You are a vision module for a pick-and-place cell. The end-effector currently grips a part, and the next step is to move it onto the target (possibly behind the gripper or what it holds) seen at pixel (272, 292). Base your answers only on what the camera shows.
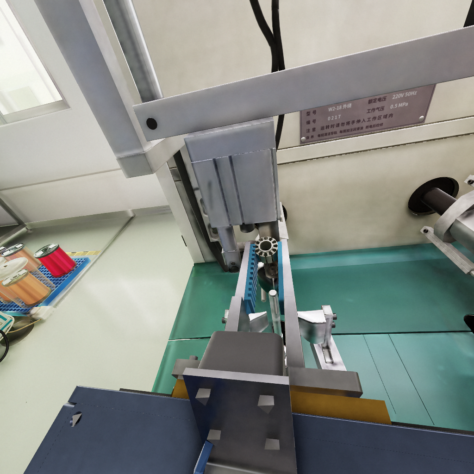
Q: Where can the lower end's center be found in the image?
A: (267, 254)

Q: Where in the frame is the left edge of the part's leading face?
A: (256, 255)

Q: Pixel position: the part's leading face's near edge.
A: (268, 264)

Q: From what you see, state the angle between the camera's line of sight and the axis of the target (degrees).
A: 38°

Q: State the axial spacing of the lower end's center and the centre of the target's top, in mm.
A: 38.7 mm

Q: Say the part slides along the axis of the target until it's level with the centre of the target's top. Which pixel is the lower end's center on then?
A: (271, 286)

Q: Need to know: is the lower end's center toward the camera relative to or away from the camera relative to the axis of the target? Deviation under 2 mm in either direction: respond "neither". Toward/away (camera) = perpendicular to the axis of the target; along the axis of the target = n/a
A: Away

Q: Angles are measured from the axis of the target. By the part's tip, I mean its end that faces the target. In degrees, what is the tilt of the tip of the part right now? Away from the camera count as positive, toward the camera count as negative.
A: +15°
